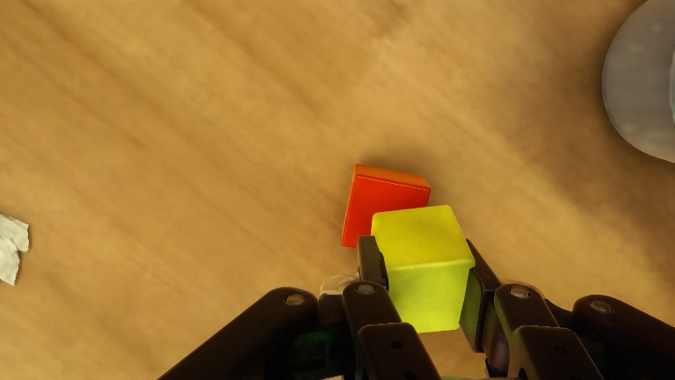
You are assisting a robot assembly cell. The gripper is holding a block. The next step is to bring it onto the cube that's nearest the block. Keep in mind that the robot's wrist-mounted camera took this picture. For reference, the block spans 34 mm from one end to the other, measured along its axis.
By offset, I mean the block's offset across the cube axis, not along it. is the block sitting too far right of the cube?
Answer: yes
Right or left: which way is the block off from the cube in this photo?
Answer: It's off to the right.
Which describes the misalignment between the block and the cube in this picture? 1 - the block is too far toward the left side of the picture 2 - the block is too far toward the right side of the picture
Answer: 2
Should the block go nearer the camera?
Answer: Yes
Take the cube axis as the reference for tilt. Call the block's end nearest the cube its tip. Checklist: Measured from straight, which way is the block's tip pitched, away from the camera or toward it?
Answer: The tip is pitched 16° toward the camera.
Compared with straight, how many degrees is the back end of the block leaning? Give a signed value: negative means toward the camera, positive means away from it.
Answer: +16°
